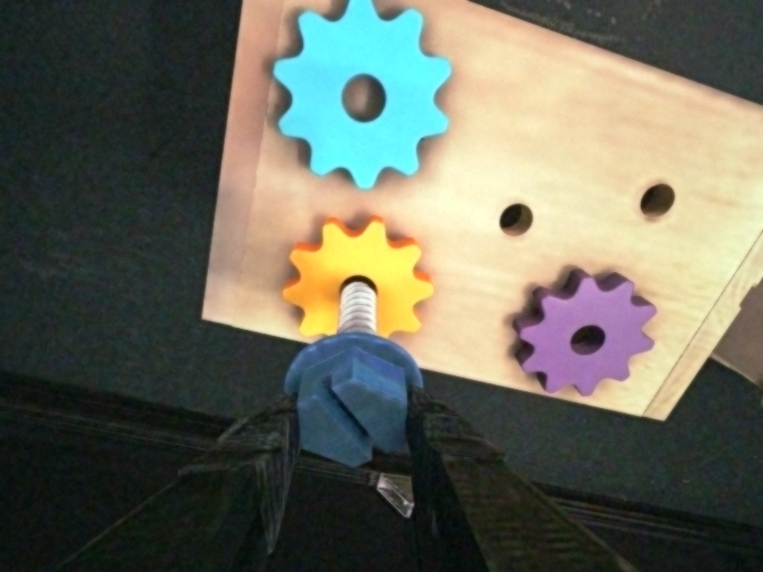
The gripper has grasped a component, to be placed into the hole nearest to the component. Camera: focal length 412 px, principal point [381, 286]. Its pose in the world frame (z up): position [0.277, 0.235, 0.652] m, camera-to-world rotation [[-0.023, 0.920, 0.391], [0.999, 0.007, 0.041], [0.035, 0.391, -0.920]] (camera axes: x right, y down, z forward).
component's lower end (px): [356, 295]
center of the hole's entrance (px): [358, 293]
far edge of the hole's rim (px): [357, 310]
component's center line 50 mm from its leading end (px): [351, 397]
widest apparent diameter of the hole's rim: 38 px
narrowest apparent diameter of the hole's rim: 34 px
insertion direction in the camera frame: [-0.04, -0.39, 0.92]
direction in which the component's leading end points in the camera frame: [-0.03, -0.48, 0.88]
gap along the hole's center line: 2.2 mm
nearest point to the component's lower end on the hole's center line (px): [358, 295]
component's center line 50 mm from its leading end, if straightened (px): [352, 381]
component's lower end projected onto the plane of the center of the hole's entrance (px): [357, 292]
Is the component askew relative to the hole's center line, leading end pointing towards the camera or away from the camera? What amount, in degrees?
towards, 6°
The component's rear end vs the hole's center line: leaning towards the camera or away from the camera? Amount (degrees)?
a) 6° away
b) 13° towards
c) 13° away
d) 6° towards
a
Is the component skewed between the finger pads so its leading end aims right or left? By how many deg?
0°
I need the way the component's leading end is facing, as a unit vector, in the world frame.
[-0.10, 0.01, -1.00]
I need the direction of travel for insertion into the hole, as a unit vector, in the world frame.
[0.00, 0.00, -1.00]
